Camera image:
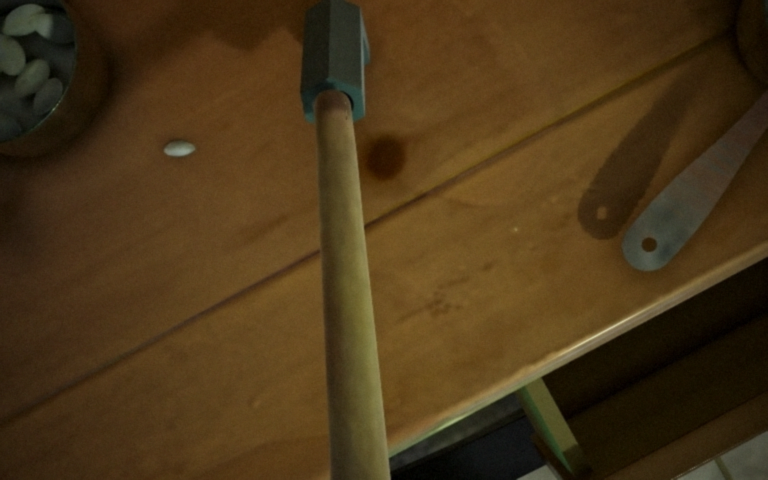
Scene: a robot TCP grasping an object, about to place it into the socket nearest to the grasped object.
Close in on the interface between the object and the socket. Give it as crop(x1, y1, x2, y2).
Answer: crop(260, 30, 420, 190)
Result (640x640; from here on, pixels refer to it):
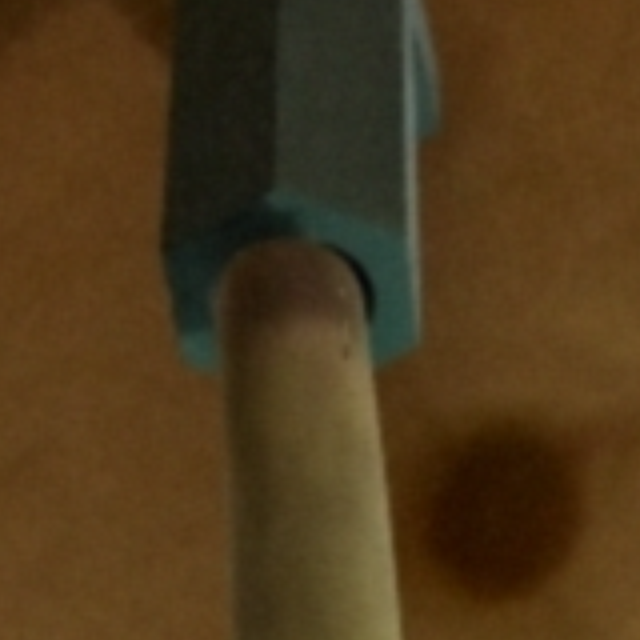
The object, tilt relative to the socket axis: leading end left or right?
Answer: left
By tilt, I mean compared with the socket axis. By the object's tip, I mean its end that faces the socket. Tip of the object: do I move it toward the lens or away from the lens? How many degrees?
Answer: Toward the lens, 3°
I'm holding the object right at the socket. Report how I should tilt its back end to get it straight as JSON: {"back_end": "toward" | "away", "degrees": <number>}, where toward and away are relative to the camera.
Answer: {"back_end": "away", "degrees": 3}
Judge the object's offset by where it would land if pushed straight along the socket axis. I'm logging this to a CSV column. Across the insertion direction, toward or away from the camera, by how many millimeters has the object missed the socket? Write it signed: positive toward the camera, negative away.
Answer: 6.6
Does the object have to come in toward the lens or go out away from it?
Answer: out
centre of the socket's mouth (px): (292, 301)
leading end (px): (287, 280)
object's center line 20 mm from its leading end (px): (299, 443)
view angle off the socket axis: 40°
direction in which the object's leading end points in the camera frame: [-0.10, -0.73, 0.67]
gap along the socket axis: 5.4 mm
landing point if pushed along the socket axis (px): (287, 236)
